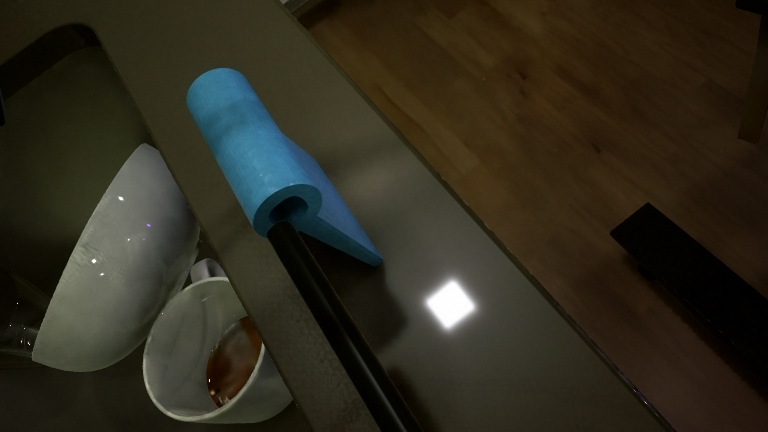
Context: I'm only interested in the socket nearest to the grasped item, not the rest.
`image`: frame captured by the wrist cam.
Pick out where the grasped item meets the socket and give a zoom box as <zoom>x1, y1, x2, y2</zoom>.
<zoom>170, 160, 310, 300</zoom>
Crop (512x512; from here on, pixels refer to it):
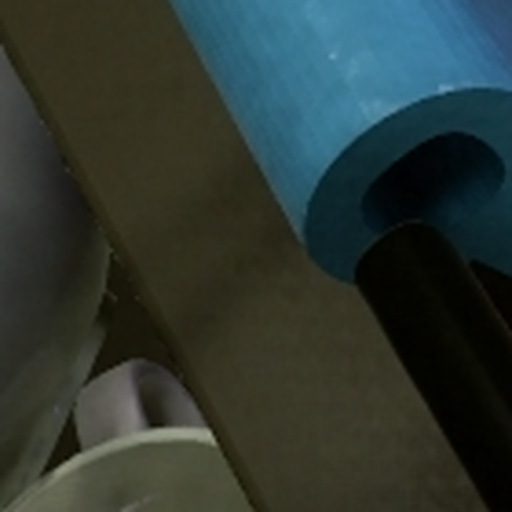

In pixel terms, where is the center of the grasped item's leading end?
[398, 253]

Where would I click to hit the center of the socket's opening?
[433, 191]

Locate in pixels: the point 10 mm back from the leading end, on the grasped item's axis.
[451, 340]

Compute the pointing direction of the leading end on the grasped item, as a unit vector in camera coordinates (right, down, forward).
[-0.50, -0.64, 0.59]

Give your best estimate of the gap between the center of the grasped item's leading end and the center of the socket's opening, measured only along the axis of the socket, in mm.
9

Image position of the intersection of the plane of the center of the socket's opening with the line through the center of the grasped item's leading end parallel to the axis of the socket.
[354, 177]

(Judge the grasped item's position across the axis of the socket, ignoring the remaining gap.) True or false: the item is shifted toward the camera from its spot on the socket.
True
